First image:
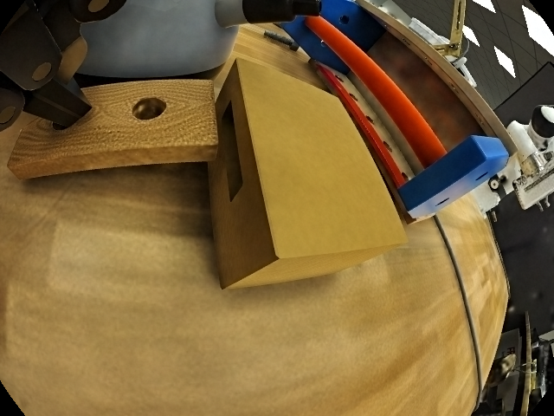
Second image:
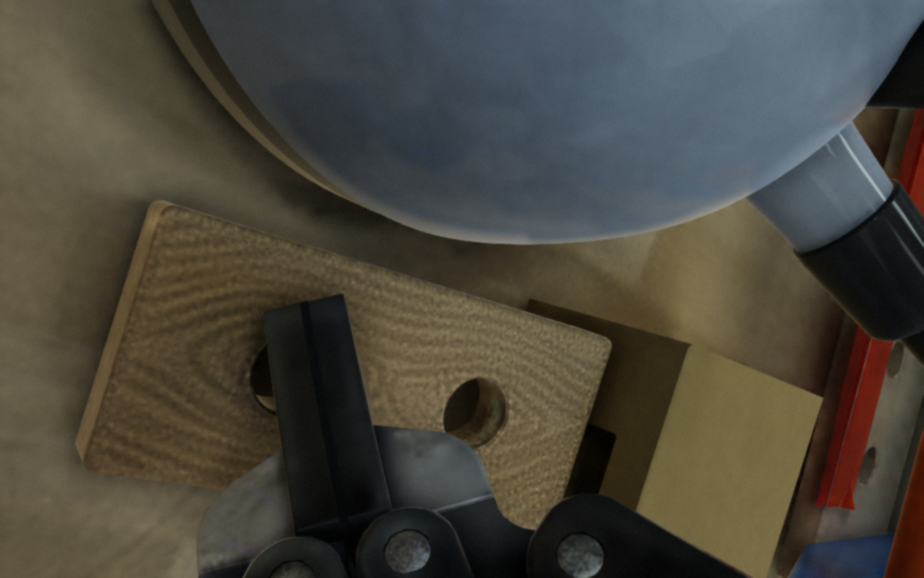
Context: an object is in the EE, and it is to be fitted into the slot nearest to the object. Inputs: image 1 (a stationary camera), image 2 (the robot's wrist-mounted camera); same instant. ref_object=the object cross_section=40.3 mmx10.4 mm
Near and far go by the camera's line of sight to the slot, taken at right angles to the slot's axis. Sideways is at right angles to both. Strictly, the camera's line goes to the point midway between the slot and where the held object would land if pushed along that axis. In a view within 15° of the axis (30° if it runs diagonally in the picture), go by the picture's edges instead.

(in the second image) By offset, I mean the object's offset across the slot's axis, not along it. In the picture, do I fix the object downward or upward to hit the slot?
Fix it downward in the picture.
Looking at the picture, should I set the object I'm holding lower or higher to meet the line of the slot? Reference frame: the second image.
lower
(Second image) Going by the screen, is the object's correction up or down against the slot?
The correction is down on the screen.
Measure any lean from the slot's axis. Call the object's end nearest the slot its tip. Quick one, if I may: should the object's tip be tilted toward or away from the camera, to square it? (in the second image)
Away
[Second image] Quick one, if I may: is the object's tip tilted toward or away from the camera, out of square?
Toward
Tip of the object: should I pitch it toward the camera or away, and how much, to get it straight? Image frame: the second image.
Away, 11°
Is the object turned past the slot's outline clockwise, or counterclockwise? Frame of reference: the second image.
clockwise
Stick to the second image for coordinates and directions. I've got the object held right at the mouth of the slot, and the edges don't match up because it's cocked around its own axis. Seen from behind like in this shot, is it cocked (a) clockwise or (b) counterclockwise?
a
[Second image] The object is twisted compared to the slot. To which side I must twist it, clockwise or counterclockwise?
Counterclockwise
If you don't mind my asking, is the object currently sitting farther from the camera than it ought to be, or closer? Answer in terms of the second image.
closer
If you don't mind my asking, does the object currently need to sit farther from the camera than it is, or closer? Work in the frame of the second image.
farther
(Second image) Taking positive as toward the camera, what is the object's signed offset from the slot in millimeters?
+1.2 mm
